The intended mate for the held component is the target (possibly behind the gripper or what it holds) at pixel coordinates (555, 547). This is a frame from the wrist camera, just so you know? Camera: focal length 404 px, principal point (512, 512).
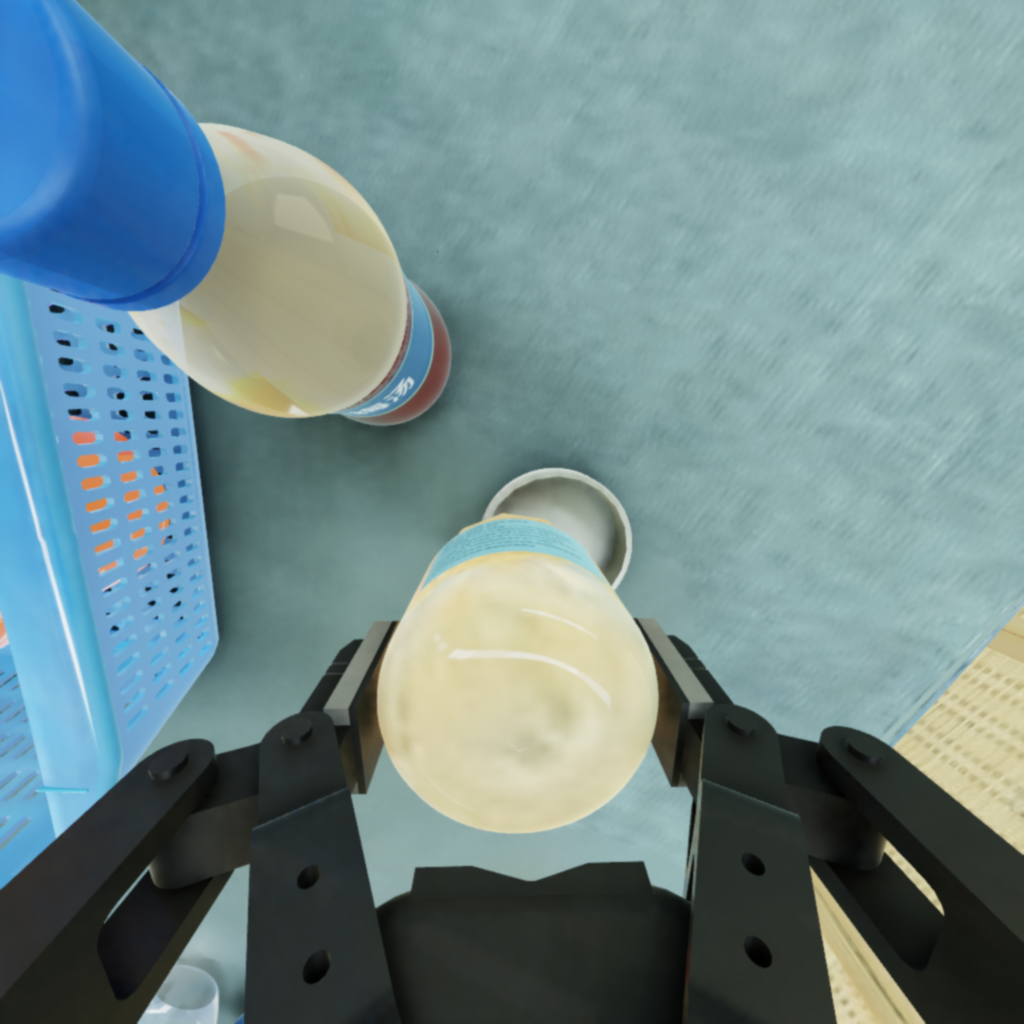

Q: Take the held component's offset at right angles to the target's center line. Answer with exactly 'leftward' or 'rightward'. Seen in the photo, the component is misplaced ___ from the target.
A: leftward
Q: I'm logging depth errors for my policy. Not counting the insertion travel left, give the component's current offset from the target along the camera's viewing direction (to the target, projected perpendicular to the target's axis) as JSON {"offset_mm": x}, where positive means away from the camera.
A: {"offset_mm": 6}
